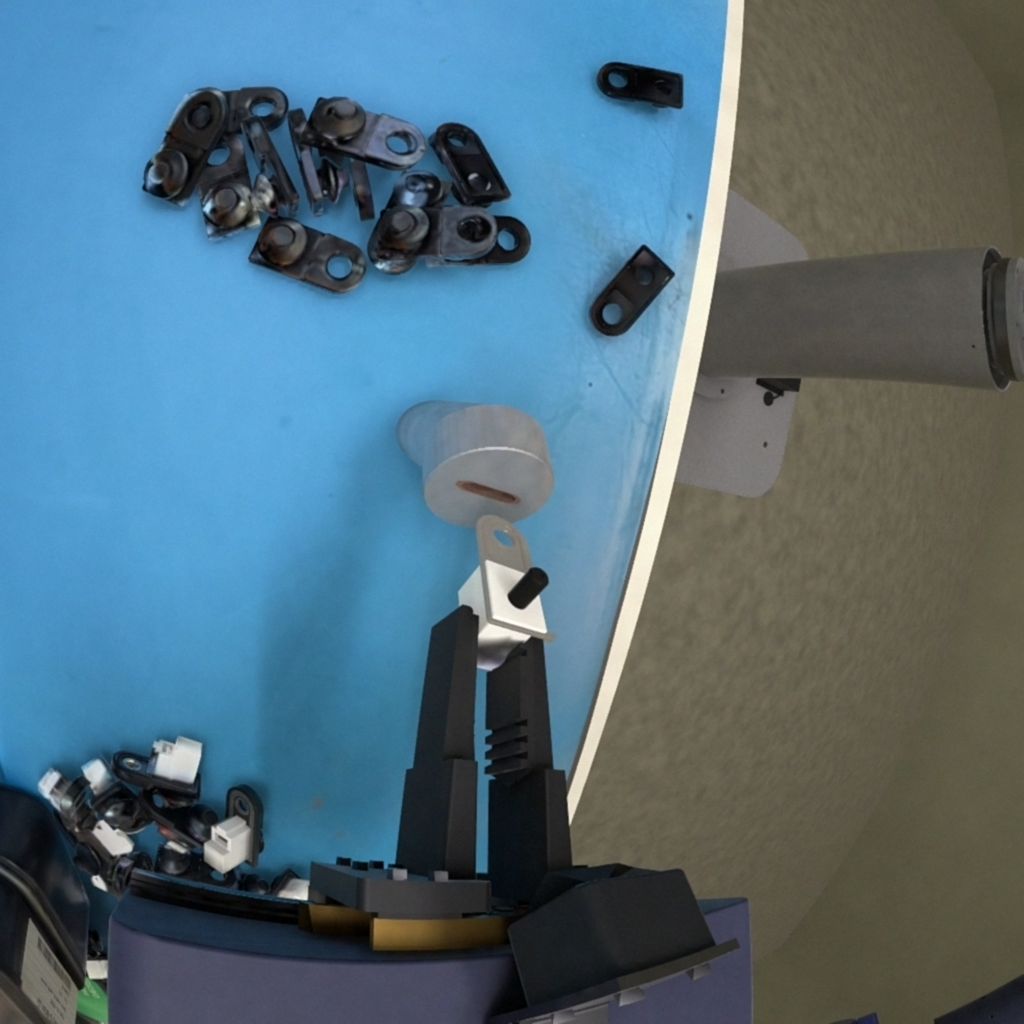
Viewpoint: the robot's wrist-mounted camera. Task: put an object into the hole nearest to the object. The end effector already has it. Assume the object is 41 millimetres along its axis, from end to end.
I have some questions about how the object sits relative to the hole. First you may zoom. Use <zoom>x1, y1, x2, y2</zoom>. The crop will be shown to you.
<zoom>380, 460, 640, 720</zoom>
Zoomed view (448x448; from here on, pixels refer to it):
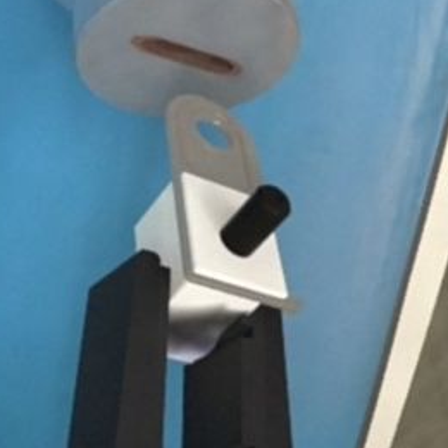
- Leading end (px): (205, 100)
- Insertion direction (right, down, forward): [-0.12, -0.82, 0.56]
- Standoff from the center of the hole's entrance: 9.7 mm
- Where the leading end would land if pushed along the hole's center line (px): (199, 54)

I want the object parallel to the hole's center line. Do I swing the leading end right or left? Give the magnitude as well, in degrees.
Right, 1°

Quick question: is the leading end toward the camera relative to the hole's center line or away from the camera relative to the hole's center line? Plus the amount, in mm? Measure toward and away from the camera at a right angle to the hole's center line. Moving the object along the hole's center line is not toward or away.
Toward, 0.1 mm

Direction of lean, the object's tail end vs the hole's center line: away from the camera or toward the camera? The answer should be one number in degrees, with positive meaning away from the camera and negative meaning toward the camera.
-16

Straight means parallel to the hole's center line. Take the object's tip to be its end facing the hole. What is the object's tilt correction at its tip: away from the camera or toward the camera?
The tip needs 16° toward the camera.
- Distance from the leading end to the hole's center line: 2.0 mm
